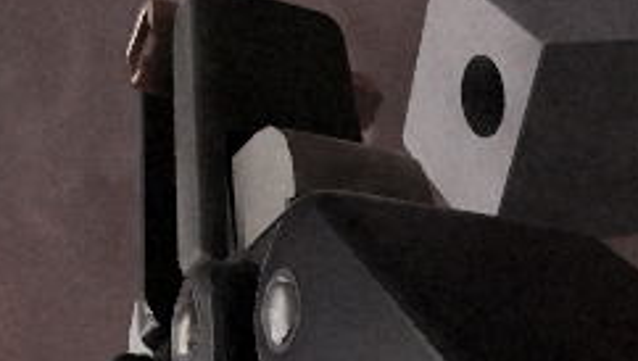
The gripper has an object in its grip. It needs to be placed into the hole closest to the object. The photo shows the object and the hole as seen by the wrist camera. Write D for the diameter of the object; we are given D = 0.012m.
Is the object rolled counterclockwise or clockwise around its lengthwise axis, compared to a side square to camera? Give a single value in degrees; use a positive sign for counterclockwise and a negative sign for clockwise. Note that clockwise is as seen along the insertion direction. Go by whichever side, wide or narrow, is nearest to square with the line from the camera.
-22

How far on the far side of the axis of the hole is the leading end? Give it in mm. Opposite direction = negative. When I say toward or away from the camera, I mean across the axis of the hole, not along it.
-5

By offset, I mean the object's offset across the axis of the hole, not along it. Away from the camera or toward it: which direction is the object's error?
Toward the camera.

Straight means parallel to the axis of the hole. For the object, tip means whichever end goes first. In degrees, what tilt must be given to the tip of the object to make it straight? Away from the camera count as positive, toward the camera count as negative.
-6°

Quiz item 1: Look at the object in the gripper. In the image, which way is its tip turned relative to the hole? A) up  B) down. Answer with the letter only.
B

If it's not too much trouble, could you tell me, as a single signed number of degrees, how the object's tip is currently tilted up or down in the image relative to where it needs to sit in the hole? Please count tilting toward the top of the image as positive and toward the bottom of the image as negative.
-17°

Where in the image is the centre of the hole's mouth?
(481,96)

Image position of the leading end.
(369,104)

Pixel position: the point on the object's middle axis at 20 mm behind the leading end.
(240,69)

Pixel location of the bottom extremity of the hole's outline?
(484,138)

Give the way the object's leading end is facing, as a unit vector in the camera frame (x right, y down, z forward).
[0.88, 0.24, 0.41]

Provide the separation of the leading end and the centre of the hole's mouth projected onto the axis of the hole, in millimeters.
21 mm

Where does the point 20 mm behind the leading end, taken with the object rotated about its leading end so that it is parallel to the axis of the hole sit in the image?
(232,114)

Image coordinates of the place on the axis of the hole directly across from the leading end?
(355,105)

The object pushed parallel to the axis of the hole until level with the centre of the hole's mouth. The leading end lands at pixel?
(500,95)
